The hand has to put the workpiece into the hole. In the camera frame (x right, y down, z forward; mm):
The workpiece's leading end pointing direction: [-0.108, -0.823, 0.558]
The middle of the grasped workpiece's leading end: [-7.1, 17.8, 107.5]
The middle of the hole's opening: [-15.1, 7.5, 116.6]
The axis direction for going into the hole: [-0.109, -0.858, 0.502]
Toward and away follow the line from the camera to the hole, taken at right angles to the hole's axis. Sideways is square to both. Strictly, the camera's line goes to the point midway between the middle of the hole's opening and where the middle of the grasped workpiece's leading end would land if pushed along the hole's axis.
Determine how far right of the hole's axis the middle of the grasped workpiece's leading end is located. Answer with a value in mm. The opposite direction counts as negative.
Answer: 6.3
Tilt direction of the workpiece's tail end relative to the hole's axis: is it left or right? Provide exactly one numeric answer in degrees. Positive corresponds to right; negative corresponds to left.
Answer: 0
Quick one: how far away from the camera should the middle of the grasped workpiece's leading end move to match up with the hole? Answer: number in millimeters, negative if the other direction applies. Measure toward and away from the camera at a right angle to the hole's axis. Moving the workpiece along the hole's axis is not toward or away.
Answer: 3.0
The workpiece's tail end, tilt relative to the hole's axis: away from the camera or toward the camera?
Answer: Toward
